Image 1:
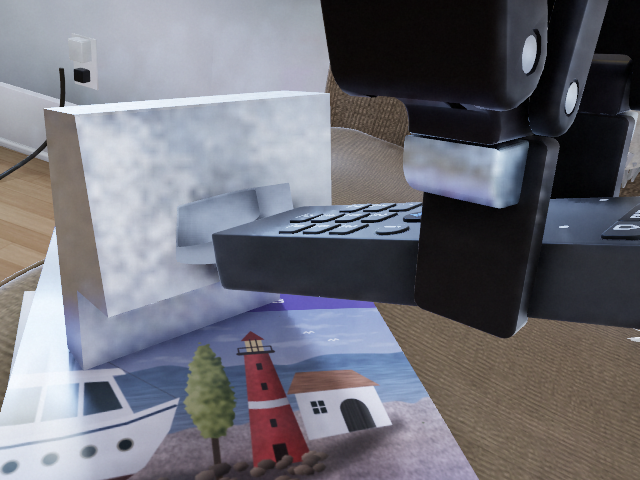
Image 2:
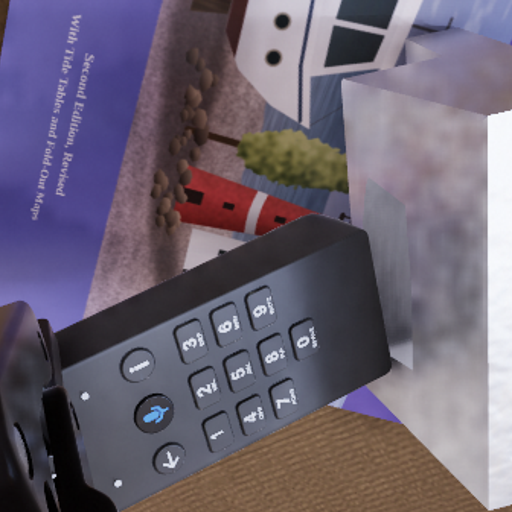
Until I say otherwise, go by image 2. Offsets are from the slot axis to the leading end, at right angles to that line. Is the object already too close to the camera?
No
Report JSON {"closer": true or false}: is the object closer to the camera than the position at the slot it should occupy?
{"closer": false}
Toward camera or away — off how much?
11.6 mm away from the camera.
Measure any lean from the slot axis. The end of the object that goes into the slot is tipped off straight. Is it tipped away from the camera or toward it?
away
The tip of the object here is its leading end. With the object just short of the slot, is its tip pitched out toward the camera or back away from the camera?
Back away from the camera
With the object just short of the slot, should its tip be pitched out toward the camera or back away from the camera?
Out toward the camera
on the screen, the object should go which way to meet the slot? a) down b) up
b
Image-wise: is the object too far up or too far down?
Too far down
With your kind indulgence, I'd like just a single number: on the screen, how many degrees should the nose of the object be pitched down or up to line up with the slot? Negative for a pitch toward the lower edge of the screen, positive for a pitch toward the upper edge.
-11.0°
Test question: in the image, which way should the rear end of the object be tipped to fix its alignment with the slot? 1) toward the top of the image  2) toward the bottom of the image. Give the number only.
1
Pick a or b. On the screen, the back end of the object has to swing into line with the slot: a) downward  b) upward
b
